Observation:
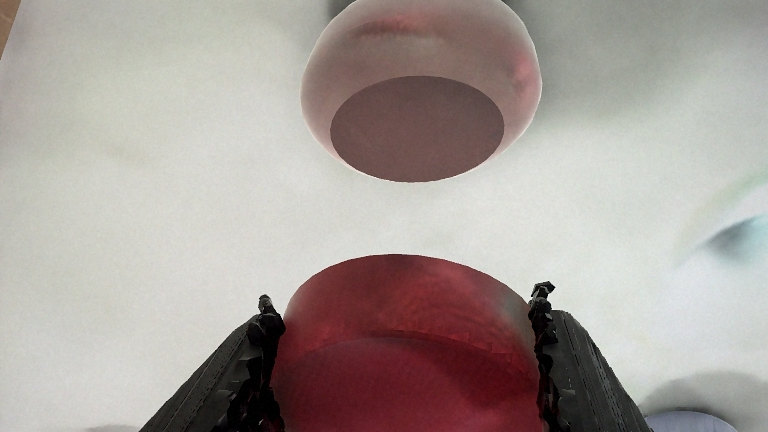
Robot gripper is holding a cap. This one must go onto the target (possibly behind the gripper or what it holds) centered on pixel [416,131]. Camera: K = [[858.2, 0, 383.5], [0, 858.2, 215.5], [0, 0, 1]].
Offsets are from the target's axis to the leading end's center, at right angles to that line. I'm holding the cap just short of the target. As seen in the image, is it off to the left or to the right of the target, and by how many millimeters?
To the right, 0.6 mm
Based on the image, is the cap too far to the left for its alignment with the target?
No
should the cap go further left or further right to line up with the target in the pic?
further left
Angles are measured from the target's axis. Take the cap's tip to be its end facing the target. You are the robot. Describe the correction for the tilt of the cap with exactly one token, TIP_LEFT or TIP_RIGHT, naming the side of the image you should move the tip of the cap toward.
TIP_LEFT
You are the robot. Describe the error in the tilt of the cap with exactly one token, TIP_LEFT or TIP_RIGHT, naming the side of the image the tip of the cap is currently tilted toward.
TIP_RIGHT
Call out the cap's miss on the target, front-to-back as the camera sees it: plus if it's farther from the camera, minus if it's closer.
+9.1 mm
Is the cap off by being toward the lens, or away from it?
Away from the lens, 9.1 mm.
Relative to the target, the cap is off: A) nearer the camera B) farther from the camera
B
